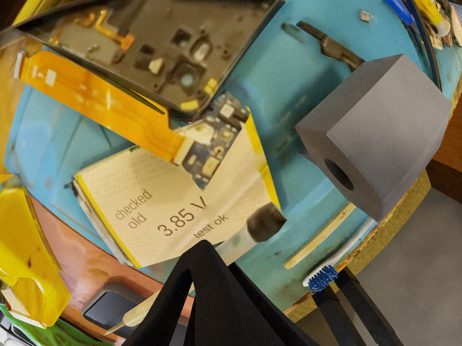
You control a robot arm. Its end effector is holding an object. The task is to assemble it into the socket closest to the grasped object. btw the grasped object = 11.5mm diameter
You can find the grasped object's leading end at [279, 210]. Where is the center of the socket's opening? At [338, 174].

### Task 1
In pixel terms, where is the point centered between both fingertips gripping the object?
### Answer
[206, 256]

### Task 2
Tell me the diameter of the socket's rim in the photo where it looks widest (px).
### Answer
43

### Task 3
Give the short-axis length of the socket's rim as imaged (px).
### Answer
10

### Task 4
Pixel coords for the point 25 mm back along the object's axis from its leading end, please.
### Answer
[228, 252]

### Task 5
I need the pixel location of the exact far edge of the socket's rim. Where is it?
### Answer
[335, 177]

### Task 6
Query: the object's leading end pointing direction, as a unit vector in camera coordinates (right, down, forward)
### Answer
[0.73, -0.67, -0.12]

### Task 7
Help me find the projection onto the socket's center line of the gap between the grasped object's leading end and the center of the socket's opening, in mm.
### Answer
24

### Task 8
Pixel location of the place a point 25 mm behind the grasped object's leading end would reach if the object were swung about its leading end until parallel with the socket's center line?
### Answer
[228, 251]

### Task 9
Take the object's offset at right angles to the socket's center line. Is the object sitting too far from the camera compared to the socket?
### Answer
Yes

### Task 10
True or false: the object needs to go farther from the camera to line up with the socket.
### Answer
False

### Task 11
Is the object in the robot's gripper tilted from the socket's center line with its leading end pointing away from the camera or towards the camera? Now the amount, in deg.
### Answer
1° away

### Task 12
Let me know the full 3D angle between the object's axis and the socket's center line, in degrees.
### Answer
1

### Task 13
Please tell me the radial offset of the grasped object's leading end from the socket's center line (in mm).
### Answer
6
